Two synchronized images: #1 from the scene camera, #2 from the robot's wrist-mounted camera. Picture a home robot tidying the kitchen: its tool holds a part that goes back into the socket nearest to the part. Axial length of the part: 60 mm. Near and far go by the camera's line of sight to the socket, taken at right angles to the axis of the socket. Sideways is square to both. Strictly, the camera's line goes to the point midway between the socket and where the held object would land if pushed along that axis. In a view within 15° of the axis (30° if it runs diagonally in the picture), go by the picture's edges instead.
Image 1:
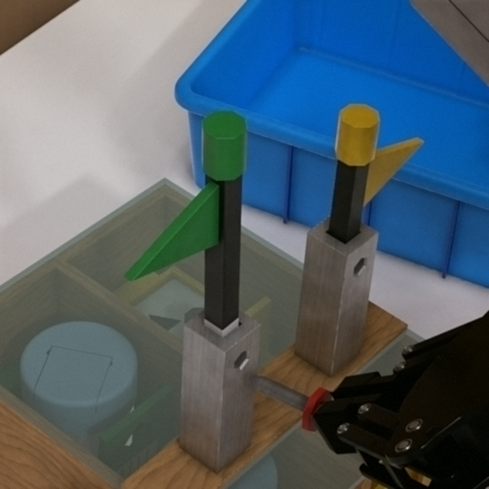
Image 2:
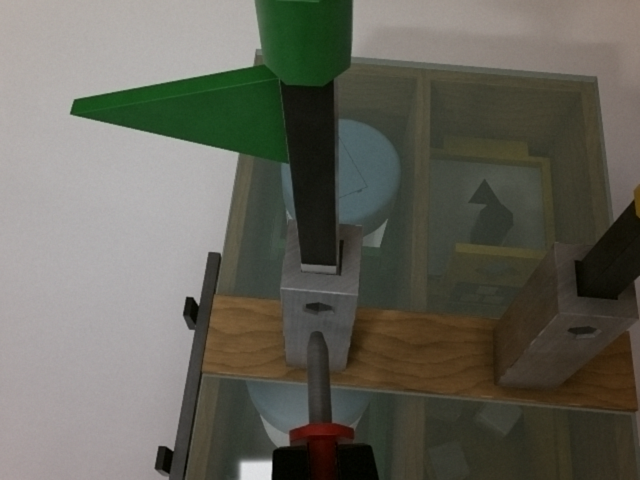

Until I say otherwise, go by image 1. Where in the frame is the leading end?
[250, 378]
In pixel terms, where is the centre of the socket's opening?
[241, 360]
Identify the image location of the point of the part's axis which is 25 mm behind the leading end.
[308, 405]
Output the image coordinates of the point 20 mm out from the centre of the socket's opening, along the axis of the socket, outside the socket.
[283, 389]
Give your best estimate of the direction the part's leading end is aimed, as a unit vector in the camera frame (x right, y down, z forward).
[-0.83, -0.35, 0.43]
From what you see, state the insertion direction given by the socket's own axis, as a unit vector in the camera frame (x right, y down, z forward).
[-0.75, -0.47, 0.46]
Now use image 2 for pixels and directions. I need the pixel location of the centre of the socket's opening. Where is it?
[318, 308]
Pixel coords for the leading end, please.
[316, 333]
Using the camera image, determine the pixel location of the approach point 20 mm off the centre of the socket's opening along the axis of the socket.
[311, 382]
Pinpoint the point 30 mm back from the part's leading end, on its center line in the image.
[321, 444]
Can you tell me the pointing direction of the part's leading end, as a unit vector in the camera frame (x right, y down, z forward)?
[-0.05, -0.86, 0.51]
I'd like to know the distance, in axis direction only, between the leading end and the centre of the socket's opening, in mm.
4.7 mm
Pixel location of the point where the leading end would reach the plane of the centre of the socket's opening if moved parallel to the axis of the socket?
[317, 316]
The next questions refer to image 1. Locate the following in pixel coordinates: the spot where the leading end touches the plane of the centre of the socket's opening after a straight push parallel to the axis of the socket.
[240, 372]
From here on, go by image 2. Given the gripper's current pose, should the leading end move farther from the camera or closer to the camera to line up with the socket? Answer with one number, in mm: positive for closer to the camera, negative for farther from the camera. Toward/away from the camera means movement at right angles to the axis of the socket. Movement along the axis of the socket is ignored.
6.0
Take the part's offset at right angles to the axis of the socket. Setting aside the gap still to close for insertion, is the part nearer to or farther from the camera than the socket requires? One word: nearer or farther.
farther
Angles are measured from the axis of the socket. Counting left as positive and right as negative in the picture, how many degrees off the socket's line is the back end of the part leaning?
-7°
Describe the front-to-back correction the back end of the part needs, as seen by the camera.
Leaning away from the camera
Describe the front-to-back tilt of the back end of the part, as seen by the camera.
Leaning toward the camera
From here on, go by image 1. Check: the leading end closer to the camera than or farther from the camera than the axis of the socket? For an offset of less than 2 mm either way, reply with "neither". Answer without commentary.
Farther
